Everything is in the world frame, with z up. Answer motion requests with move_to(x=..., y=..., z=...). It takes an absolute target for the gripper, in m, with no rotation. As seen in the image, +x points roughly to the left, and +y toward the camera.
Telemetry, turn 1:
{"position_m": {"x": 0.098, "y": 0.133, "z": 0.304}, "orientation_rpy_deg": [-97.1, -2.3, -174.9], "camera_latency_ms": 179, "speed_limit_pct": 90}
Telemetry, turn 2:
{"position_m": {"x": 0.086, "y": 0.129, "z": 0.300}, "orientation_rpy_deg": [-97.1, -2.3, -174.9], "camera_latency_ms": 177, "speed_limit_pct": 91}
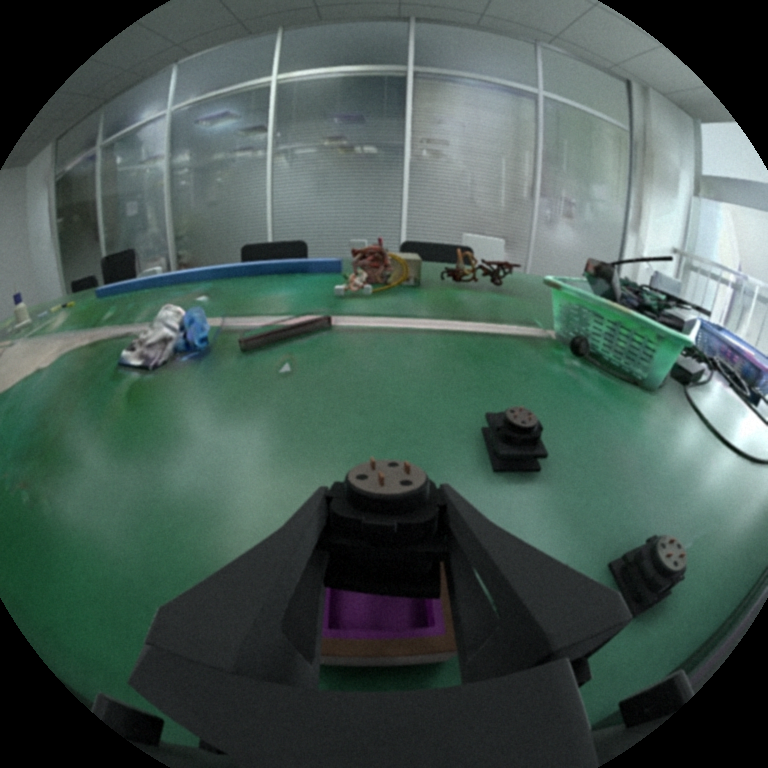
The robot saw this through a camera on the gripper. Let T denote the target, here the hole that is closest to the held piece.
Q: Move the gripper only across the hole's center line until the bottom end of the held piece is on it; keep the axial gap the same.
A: move_to(x=0.088, y=0.133, z=0.300)

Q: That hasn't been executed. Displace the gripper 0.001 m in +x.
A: move_to(x=0.087, y=0.129, z=0.300)

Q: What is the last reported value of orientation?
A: [-97.1, -2.3, -174.9]
